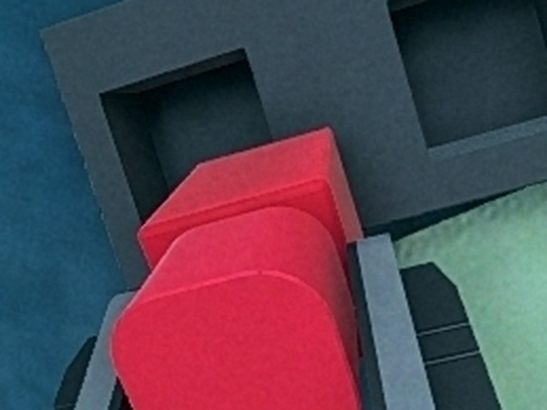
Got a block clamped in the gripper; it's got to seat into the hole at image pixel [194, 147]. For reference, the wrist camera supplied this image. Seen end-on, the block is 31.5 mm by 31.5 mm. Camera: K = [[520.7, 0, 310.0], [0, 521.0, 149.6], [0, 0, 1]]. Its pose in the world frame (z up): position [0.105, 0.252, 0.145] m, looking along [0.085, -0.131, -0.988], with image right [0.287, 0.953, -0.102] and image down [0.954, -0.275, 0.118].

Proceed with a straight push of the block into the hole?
Not yet. Tilt the block's tail end 3° left and 8° toward the top of the picture, pivoting on its leading end. Move the block 22 mm left and 14 mm toward the top of the picture. Then push it straight in.

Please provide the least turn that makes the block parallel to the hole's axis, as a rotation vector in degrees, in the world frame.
[0, -9, 0]

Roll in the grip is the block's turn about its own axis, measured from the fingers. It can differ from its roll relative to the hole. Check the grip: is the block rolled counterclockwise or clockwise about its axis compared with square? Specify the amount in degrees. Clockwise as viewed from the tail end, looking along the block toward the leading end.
1° counterclockwise

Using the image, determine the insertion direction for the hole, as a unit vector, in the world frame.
[0.00, 0.00, -1.00]

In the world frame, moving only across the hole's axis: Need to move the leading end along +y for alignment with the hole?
no

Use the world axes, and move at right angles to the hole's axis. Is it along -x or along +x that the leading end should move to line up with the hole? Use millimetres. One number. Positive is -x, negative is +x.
+19
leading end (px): [283, 209]
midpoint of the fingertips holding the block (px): [268, 330]
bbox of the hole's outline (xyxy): [98, 46, 291, 240]
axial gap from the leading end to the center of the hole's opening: 4 mm
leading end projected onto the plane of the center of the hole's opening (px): [286, 205]
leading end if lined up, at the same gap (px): [188, 149]
